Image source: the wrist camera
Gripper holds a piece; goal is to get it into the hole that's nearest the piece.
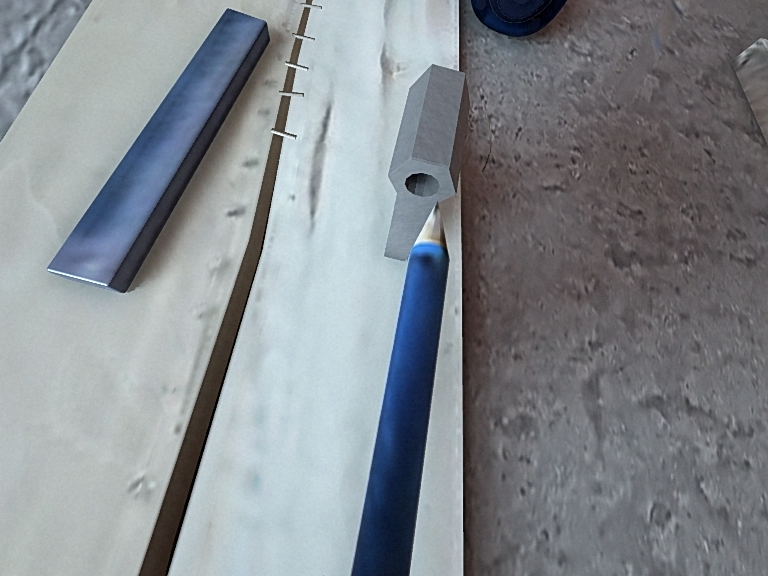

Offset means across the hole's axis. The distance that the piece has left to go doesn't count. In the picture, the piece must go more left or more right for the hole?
More left
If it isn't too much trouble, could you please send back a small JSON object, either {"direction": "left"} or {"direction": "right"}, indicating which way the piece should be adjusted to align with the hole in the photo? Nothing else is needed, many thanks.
{"direction": "left"}
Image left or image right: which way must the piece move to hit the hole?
Image left
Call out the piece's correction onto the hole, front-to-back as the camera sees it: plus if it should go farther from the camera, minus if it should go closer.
-3 mm
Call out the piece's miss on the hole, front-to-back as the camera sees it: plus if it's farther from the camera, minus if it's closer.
+3 mm
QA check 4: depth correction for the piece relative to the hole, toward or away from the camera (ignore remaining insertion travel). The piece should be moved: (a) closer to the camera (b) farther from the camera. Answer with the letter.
a
